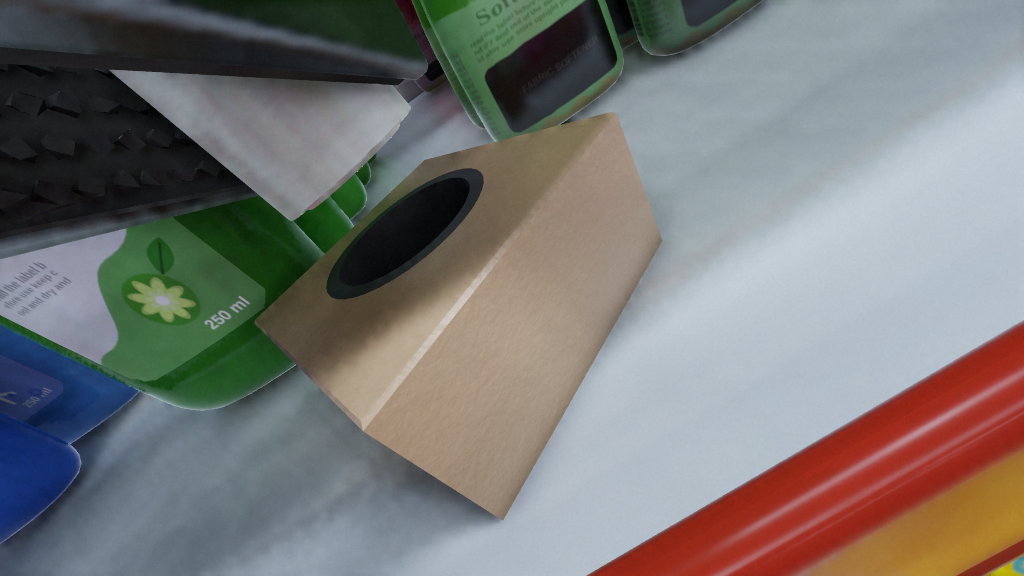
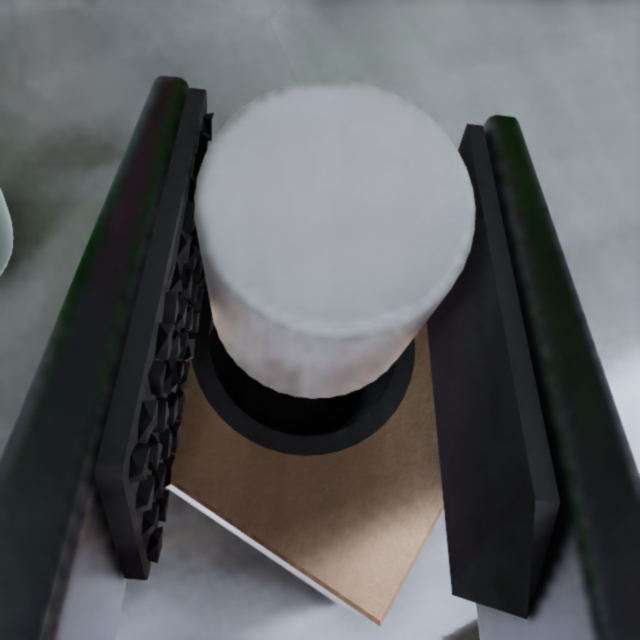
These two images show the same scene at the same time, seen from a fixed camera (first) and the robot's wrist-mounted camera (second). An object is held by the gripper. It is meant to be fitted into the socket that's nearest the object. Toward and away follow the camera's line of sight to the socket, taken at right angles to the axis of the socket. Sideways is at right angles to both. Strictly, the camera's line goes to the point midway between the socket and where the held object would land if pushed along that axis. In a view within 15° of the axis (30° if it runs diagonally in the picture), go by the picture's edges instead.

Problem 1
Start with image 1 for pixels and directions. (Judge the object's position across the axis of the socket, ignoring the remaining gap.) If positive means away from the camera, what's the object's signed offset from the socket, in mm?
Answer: +3 mm
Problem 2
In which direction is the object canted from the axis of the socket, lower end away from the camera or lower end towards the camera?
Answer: towards
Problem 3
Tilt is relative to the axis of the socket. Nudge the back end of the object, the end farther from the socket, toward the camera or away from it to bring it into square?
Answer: Toward the camera
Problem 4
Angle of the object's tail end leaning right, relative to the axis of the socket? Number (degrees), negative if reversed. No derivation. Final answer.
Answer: -5.3
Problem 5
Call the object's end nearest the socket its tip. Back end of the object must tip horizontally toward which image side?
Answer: Right
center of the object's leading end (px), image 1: [355, 167]
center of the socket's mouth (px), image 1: [403, 227]
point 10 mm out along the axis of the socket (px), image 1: [368, 187]
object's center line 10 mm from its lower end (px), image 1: [310, 122]
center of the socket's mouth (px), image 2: [305, 339]
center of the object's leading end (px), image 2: [313, 299]
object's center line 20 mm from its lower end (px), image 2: [326, 248]
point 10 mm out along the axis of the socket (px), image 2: [317, 323]
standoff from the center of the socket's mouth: 14 mm
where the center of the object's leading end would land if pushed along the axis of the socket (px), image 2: [298, 323]
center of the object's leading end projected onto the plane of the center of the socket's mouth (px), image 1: [402, 222]
